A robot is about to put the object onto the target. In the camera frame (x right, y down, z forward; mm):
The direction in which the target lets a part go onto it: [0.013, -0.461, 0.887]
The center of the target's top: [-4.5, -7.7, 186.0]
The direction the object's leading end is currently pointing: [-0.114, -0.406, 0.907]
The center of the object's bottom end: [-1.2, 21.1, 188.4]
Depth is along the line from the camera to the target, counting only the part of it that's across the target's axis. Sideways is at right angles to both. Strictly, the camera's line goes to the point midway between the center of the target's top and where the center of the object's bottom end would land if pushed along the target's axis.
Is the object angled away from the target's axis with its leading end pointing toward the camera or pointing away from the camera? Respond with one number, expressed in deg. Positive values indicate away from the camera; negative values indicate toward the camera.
3.7
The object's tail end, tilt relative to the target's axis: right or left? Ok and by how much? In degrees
Right, 7.1 degrees
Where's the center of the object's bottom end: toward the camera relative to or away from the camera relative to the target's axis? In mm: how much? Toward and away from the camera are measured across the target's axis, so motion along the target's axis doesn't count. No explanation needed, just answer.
Away, 26 mm
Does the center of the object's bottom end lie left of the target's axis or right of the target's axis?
Right
